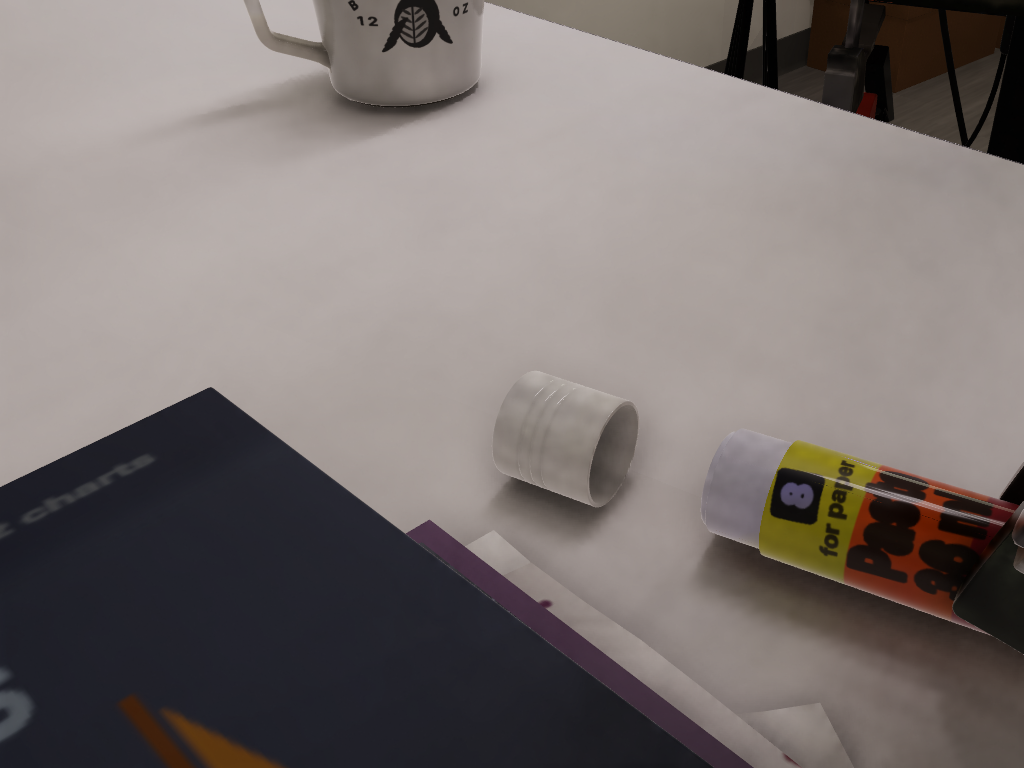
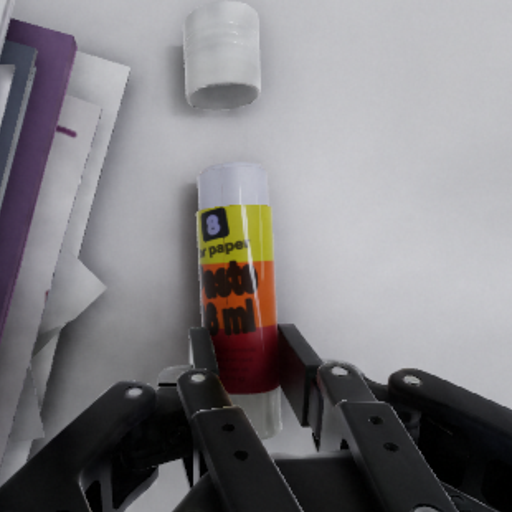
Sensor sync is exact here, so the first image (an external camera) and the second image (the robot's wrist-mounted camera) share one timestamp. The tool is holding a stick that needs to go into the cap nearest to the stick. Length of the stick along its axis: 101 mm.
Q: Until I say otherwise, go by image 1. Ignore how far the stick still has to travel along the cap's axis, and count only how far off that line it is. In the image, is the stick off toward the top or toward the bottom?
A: Top
